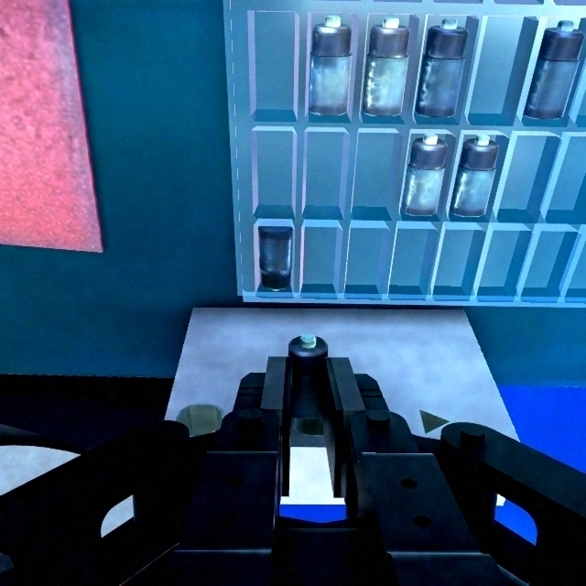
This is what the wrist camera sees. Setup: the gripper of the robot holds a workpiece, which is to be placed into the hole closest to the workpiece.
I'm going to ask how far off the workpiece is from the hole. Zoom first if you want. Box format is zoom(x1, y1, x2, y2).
zoom(190, 290, 370, 470)
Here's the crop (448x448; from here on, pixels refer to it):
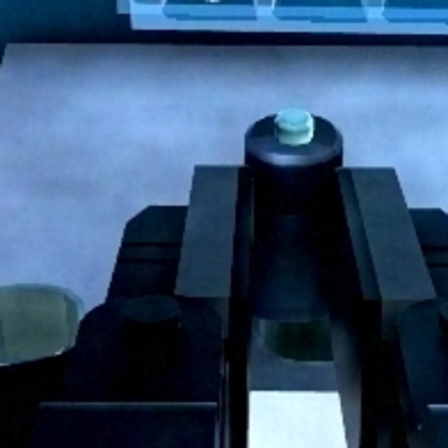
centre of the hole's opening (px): [313, 325]
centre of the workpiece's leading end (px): [290, 296]
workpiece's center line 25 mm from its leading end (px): [294, 127]
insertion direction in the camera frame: [-0.01, 0.82, 0.57]
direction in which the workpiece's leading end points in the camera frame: [-0.01, 0.87, 0.49]
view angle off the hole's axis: 42 deg
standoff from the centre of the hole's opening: 7 mm
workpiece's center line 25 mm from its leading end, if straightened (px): [294, 140]
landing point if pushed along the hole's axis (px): [288, 334]
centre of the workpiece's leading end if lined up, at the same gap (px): [315, 287]
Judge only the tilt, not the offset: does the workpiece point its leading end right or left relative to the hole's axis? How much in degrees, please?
0 deg
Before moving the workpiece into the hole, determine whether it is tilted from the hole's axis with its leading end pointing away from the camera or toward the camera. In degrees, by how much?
toward, 6 deg
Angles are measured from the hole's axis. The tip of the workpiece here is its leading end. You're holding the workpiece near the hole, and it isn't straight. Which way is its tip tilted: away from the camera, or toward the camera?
toward
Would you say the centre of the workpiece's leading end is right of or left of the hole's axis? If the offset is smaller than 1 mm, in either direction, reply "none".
left
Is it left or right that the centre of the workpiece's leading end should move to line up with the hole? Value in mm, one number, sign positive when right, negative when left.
3
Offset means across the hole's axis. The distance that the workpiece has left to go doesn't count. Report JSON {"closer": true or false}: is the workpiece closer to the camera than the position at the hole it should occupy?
{"closer": true}
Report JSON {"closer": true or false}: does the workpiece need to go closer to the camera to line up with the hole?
{"closer": false}
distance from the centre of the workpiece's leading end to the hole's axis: 3 mm
